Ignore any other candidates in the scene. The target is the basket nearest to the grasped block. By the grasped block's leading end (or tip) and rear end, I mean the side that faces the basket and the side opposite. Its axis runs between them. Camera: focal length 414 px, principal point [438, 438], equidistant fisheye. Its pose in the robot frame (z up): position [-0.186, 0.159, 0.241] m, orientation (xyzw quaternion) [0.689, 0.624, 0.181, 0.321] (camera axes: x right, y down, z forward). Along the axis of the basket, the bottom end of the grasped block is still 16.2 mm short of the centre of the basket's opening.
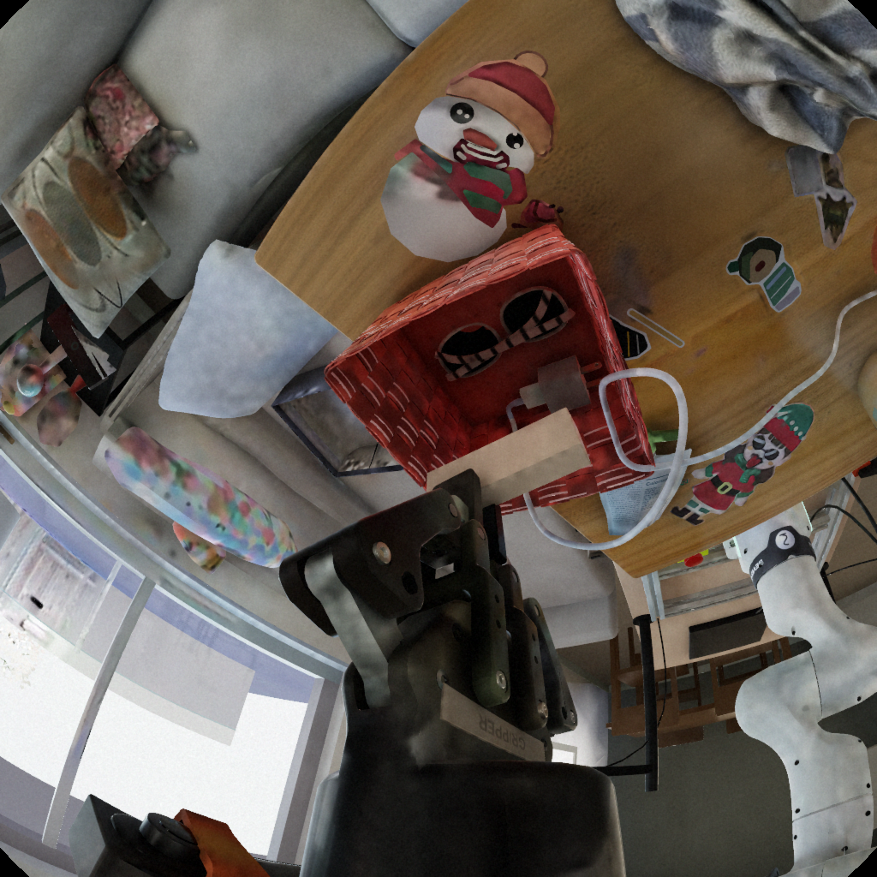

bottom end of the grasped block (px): [500, 451]
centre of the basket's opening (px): [502, 414]
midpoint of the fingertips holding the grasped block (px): [466, 497]
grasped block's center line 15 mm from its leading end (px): [504, 473]
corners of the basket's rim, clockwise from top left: [328, 362], [574, 246], [650, 463], [455, 516]
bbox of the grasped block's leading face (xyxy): [426, 406, 577, 489]
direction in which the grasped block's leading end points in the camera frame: [-0.01, -0.65, 0.76]
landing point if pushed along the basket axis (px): [501, 428]
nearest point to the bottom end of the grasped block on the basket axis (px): [500, 436]
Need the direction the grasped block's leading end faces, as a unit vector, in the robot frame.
[0.00, -0.16, -0.99]
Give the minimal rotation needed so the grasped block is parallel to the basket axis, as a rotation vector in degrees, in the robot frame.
[9, 0, 0]
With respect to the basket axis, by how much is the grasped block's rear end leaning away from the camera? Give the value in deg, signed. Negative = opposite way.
-1.2
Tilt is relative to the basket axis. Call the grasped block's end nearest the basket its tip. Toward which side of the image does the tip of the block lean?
Left
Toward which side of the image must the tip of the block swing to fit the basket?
Right
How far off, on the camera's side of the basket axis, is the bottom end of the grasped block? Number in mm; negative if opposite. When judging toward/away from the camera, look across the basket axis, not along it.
-9.1
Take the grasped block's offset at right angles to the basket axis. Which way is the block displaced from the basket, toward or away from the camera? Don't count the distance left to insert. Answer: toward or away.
away
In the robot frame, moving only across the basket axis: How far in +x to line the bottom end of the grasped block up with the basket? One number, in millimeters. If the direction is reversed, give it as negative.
-9.0
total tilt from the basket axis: 9.2°
